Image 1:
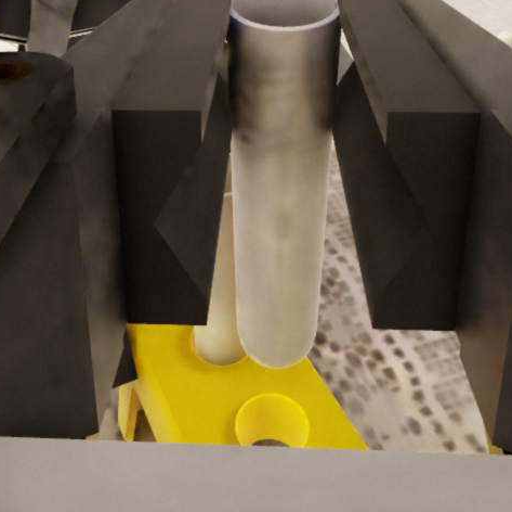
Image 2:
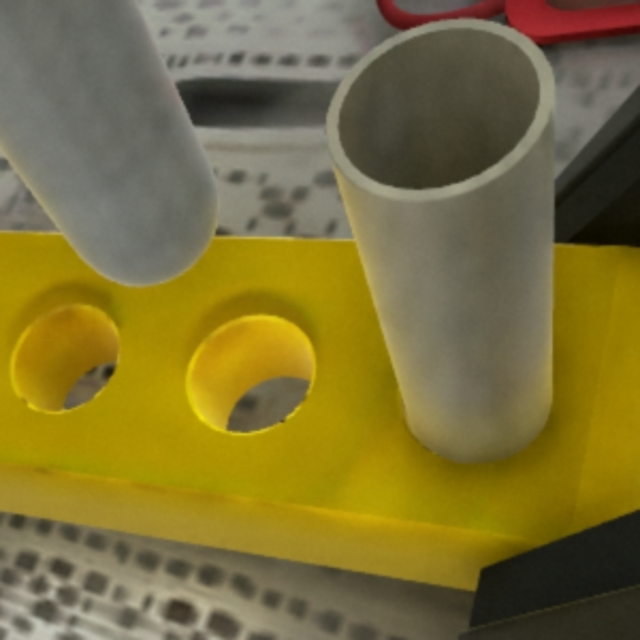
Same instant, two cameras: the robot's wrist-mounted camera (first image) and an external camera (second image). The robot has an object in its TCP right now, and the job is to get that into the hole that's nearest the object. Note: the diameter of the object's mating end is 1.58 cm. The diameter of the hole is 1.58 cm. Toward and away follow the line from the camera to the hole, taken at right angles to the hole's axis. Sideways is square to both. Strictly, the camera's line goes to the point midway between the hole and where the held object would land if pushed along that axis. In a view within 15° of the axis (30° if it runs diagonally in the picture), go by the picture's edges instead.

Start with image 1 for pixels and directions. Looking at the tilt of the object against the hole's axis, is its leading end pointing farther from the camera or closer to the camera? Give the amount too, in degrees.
Farther, 1°
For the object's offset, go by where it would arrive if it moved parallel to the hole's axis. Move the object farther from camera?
Yes
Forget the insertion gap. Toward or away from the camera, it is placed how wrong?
Too much toward the camera
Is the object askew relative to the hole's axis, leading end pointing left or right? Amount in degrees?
Right, 1°
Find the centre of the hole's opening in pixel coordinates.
(272, 425)
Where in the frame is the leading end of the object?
(276, 345)
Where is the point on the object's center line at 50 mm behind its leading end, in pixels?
(281, 147)
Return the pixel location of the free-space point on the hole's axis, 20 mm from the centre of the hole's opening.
(274, 369)
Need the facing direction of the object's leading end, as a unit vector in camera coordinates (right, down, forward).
[0.02, 0.84, 0.54]
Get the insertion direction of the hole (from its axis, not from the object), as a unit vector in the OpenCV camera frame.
[0.01, 0.85, 0.52]
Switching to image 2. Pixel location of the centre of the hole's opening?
(249, 374)
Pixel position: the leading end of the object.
(159, 238)
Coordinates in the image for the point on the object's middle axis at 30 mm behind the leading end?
(40, 35)
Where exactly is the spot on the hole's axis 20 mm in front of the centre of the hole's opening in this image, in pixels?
(204, 297)
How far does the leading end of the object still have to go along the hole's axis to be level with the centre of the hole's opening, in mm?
31 mm
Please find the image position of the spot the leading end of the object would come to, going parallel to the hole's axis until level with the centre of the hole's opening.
(235, 365)
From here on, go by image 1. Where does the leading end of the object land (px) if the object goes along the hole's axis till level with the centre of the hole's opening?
(272, 435)
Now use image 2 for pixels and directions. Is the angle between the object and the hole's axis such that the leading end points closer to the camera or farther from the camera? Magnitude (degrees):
Closer, 2°
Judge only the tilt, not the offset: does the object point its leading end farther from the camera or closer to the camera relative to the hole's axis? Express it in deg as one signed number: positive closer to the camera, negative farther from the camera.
+2
